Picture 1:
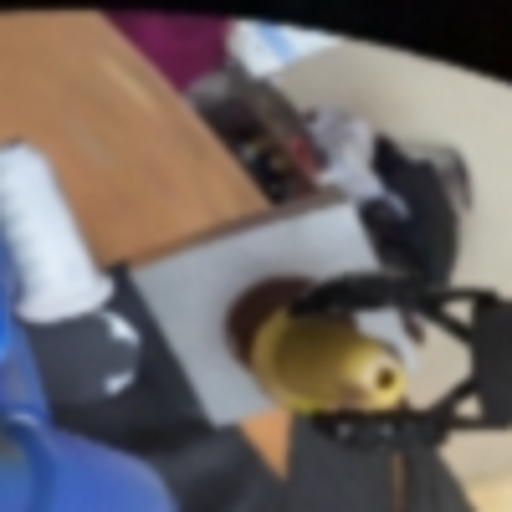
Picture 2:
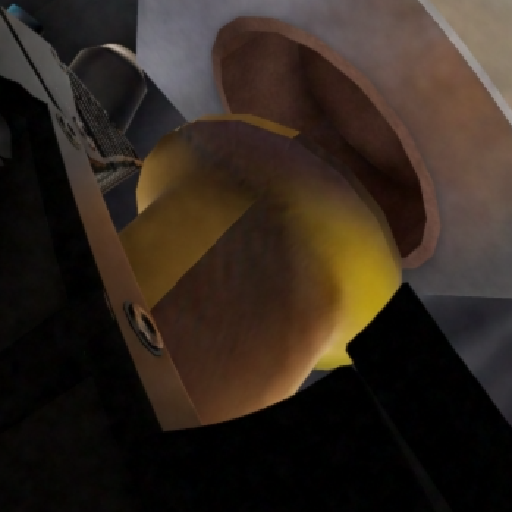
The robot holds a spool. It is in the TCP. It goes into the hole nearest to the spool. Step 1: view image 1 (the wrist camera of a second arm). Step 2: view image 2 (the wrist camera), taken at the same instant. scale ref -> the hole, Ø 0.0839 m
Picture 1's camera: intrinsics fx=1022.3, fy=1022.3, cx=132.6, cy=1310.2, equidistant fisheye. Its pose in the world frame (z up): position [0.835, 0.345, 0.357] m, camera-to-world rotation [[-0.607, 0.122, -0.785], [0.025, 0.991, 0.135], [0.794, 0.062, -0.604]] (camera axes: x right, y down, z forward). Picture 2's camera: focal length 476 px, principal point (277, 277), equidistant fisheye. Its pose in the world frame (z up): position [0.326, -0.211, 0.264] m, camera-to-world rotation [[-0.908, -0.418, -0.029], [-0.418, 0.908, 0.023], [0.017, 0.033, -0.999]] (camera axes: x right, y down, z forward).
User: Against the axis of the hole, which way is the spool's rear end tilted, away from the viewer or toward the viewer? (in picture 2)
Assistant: Toward
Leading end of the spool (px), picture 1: (304, 357)
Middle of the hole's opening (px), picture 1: (291, 331)
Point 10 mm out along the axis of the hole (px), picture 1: (292, 335)
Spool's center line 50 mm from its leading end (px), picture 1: (346, 368)
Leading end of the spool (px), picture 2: (259, 254)
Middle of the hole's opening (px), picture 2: (312, 153)
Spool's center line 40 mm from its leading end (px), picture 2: (173, 351)
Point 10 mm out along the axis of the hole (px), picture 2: (289, 173)
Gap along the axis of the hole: 33 mm
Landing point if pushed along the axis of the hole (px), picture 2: (339, 182)
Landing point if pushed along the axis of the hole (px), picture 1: (299, 344)

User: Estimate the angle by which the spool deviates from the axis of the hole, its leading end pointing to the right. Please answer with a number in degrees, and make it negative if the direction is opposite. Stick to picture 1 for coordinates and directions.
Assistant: -29.1

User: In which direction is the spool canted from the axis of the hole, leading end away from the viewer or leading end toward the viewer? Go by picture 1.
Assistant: Away

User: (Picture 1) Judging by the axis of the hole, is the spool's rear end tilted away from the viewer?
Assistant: No
